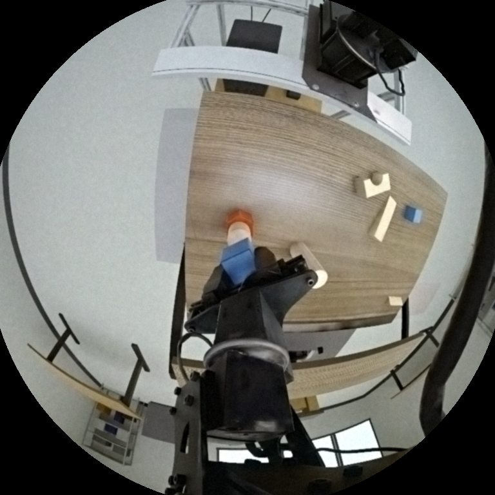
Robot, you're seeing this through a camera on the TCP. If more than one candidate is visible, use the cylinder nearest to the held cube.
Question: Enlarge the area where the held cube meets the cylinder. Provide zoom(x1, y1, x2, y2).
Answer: zoom(200, 200, 300, 300)
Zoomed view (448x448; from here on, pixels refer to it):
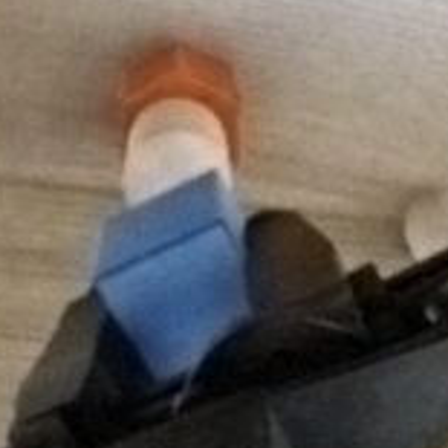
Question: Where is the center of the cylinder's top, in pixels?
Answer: (177, 183)
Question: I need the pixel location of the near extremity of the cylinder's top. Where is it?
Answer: (175, 130)
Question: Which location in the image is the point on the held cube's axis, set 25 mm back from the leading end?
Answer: (188, 296)
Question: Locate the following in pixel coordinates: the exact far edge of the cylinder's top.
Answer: (178, 233)
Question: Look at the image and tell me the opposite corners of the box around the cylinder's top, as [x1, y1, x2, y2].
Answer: [122, 131, 231, 232]
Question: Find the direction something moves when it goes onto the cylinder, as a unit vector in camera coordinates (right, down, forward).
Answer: [-0.05, -0.41, 0.91]
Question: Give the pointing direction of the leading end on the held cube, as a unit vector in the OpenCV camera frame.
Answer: [-0.05, -0.40, 0.92]
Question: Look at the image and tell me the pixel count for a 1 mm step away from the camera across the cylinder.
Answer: 3.5
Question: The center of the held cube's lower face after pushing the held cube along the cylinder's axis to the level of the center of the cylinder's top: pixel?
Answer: (183, 192)
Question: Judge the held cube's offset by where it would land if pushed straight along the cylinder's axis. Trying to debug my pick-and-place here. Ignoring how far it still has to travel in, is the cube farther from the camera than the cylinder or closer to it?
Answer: Farther
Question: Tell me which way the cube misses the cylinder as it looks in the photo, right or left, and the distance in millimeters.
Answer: Right, 2 millimeters
